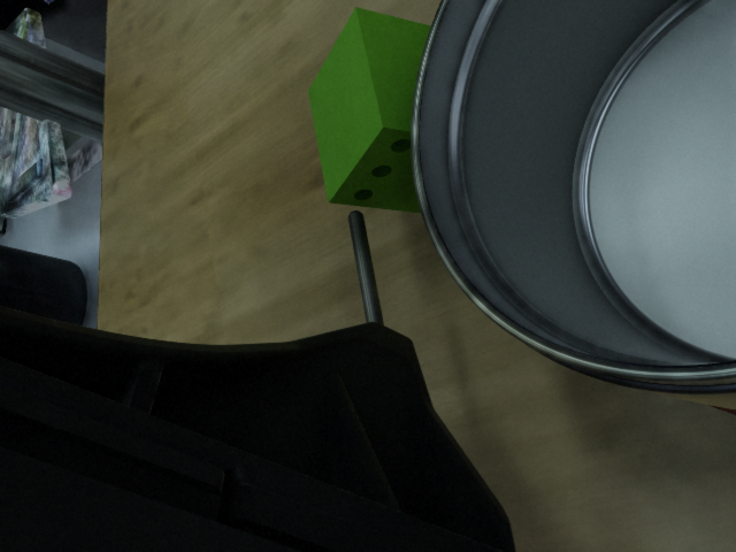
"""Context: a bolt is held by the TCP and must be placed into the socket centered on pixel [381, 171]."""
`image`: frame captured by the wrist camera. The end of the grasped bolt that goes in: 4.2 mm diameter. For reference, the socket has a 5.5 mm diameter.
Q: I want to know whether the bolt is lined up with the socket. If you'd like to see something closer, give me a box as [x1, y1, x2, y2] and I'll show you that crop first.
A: [220, 90, 440, 310]
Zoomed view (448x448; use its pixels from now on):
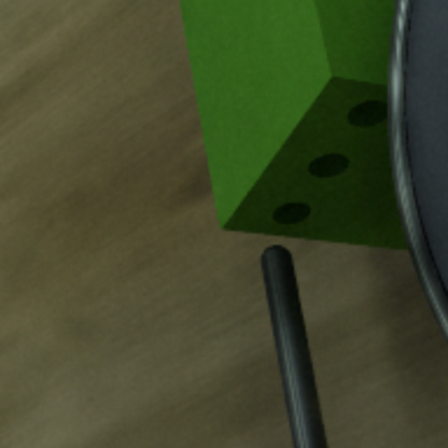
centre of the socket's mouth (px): [328, 165]
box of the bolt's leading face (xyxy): [259, 242, 290, 259]
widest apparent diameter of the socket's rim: 41 px
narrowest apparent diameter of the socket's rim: 23 px
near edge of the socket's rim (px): [326, 154]
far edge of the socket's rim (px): [330, 177]
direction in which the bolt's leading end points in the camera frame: [-0.16, -0.89, 0.43]
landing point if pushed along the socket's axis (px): [263, 193]
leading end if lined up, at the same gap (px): [341, 223]
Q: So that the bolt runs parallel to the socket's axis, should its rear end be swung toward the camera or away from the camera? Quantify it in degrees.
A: 0°
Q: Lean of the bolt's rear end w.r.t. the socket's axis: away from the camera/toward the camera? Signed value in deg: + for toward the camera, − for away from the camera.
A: 0
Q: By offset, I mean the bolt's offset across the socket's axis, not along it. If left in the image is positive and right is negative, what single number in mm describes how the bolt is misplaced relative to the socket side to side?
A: +9.4 mm
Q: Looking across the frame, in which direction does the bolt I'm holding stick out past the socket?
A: To the left.
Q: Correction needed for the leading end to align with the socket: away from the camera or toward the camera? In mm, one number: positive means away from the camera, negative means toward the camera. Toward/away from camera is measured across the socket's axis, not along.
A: -3.3
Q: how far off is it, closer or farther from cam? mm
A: farther, 3.3 mm
